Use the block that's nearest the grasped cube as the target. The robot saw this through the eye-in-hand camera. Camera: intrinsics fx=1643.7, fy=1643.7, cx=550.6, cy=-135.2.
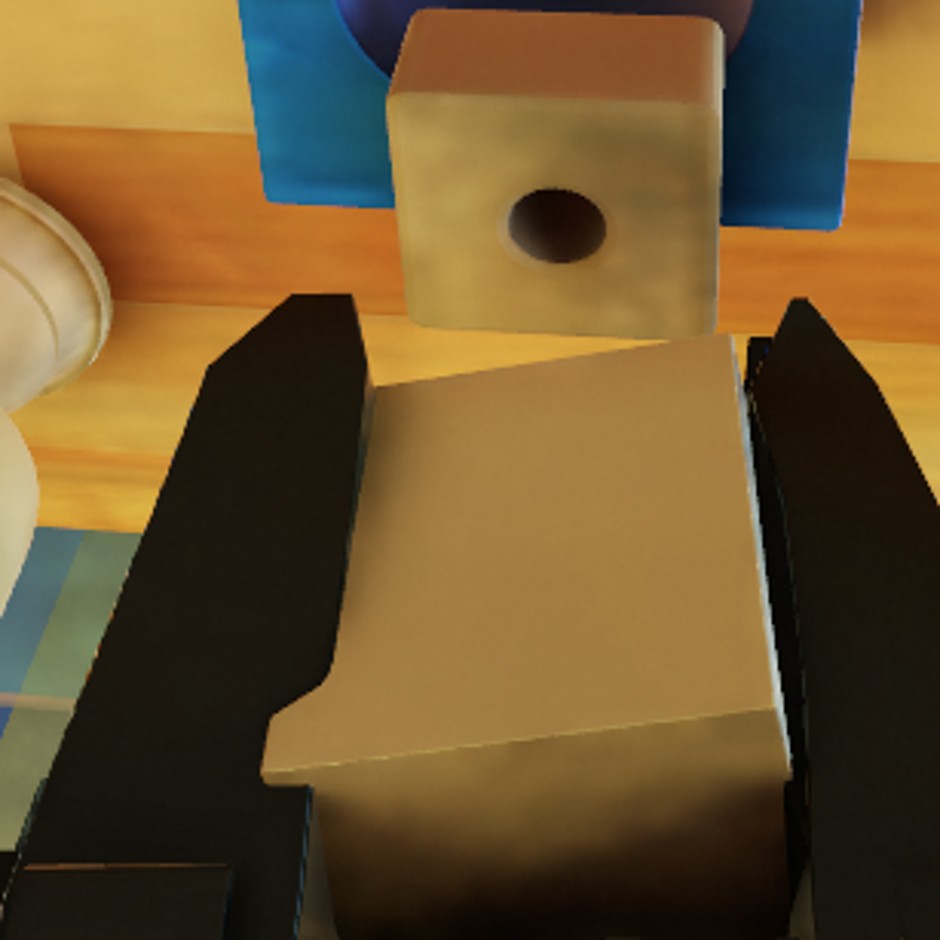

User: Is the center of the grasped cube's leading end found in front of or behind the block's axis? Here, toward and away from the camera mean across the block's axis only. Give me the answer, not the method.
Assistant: In front

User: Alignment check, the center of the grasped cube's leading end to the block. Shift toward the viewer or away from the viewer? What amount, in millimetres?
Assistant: Away, 2.2 mm

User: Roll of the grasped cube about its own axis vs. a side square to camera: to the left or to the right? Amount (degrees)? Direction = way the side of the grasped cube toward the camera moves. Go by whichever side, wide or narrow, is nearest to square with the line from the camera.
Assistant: Left, 12°

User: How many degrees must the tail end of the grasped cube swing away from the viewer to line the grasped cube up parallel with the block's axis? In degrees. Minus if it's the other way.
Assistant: 3

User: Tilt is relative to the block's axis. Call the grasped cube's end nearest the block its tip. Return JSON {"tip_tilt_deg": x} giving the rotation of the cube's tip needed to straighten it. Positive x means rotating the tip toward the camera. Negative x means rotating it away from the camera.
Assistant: {"tip_tilt_deg": 3}

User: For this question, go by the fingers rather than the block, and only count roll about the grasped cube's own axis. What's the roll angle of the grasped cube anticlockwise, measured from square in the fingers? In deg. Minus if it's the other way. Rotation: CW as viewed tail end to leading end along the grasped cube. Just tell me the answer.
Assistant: 11

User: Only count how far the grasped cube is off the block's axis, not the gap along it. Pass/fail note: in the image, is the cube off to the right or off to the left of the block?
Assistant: Off to the right

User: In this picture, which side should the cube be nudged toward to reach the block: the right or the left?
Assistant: It should be nudged toward the left.

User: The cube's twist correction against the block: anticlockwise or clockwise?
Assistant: The twist correction is clockwise.

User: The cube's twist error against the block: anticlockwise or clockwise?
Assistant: The twist error is anticlockwise.
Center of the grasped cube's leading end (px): (567, 501)
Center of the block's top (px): (554, 227)
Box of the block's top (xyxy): [379, 94, 723, 350]
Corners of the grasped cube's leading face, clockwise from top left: (324, 392), (731, 330), (790, 601), (423, 650)
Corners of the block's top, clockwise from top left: (379, 94), (723, 107), (717, 350), (404, 333)
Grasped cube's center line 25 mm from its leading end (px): (566, 830)
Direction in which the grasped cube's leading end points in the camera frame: [0.01, -0.47, 0.88]
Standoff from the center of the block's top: 31.2 mm
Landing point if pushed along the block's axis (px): (599, 215)
